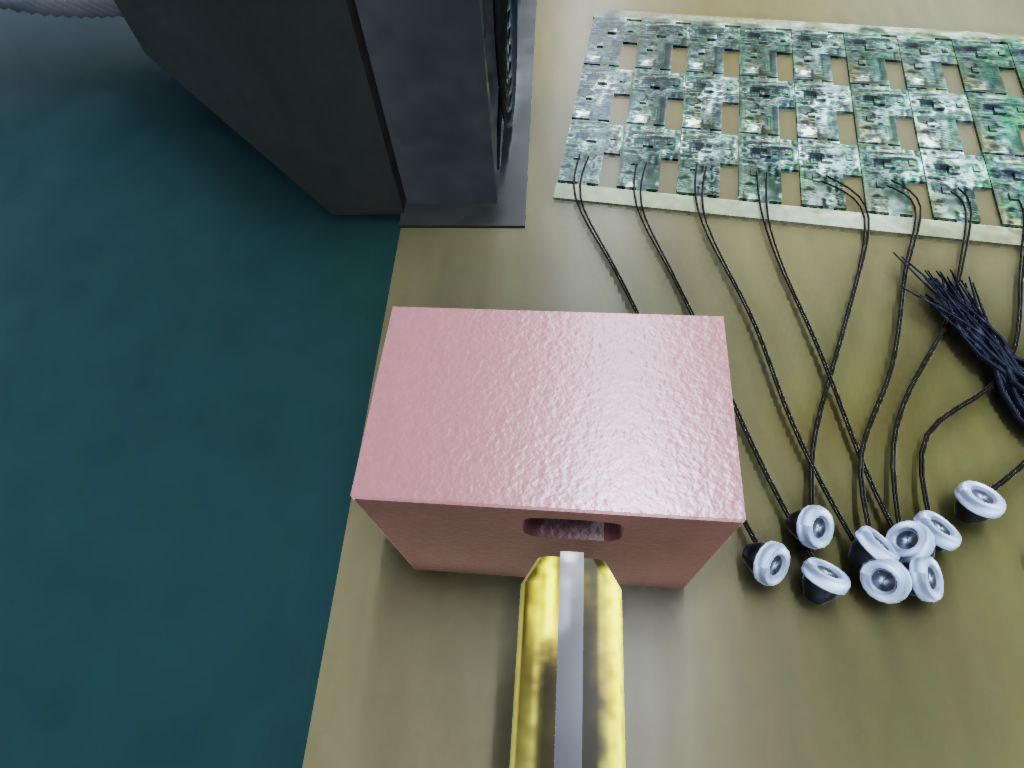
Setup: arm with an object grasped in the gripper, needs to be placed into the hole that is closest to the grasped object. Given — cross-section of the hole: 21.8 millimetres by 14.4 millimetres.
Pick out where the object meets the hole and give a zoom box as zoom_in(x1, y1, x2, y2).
zoom_in(400, 348, 820, 768)
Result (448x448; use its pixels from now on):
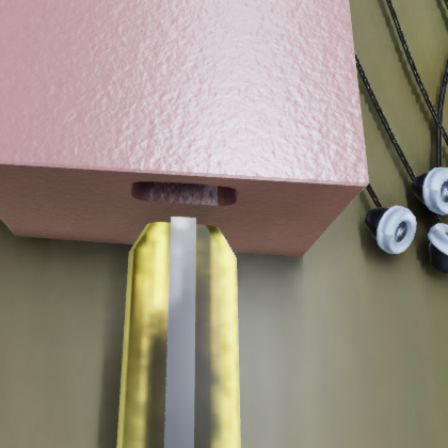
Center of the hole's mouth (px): (183, 193)
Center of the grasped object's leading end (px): (182, 226)
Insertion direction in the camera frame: [0.08, -0.87, 0.49]
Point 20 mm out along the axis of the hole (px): (180, 298)
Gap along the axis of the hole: 0.90 cm
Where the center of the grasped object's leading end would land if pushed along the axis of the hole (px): (184, 178)
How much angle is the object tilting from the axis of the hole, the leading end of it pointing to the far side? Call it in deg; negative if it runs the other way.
1
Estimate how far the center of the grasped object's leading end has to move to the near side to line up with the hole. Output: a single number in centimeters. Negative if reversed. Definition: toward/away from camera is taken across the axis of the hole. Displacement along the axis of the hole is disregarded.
-1.02
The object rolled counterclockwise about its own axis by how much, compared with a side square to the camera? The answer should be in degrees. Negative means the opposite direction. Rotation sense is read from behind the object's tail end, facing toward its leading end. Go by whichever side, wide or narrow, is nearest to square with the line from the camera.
-2
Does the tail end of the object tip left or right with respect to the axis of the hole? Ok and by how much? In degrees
1° right
